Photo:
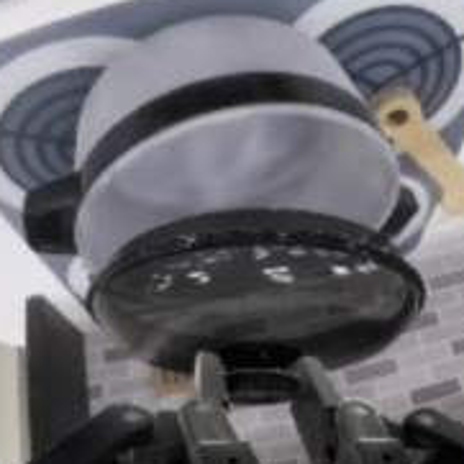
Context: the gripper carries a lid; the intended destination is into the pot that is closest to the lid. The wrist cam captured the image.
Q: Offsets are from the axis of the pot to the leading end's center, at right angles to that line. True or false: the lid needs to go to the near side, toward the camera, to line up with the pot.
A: True
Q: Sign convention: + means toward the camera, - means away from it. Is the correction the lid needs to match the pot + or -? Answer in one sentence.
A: The correction is +.
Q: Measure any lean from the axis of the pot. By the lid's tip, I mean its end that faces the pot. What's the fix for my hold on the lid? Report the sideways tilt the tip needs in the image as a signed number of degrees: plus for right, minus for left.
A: -11°
